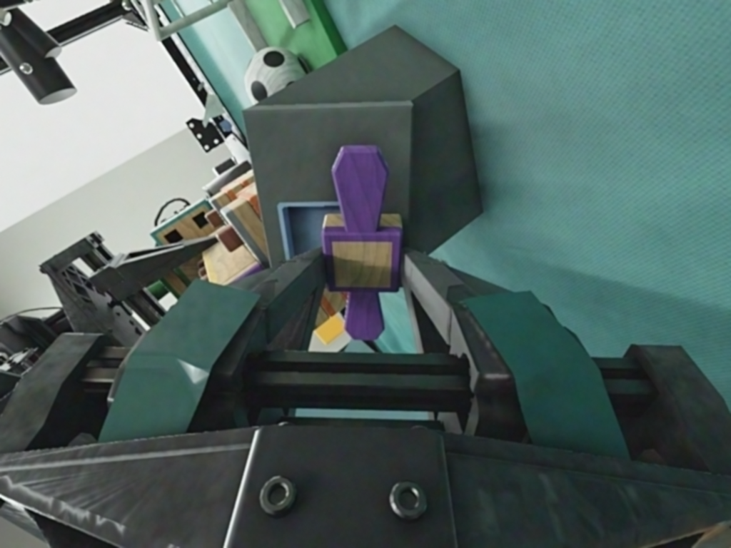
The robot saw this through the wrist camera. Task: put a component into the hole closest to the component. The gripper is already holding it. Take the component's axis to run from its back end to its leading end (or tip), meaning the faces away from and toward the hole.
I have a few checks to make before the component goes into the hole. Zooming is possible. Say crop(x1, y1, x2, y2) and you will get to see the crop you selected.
crop(210, 60, 480, 330)
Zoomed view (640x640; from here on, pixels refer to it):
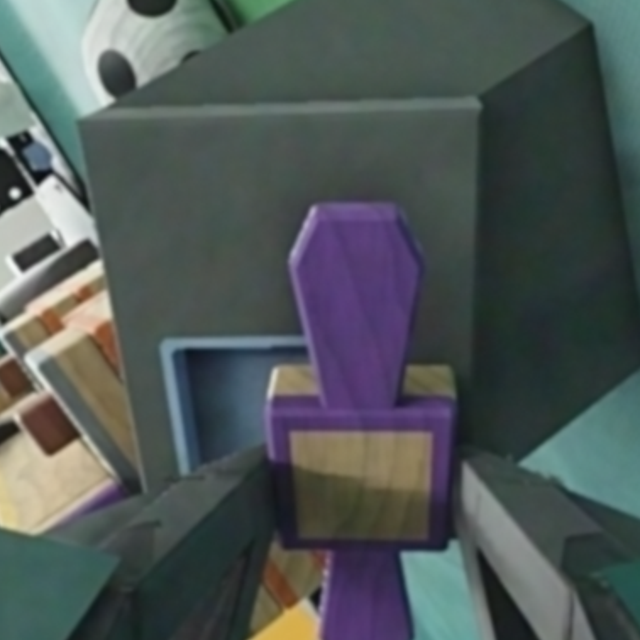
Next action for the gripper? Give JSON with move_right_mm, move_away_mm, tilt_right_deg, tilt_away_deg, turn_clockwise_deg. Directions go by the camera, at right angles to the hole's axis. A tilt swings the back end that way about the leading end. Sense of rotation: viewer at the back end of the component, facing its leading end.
{"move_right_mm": -17.8, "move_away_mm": 4.8, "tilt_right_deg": -2, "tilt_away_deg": -8, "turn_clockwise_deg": -1}
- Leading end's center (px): (365, 436)
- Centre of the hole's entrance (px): (270, 430)
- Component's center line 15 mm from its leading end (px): (362, 485)
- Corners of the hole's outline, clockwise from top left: (169, 348), (355, 344), (362, 505), (194, 507)
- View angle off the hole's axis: 27°
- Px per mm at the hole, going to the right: 5.2
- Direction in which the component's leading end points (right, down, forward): [0.03, -0.63, 0.77]
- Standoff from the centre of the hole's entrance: 4 mm
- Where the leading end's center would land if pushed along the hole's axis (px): (366, 426)
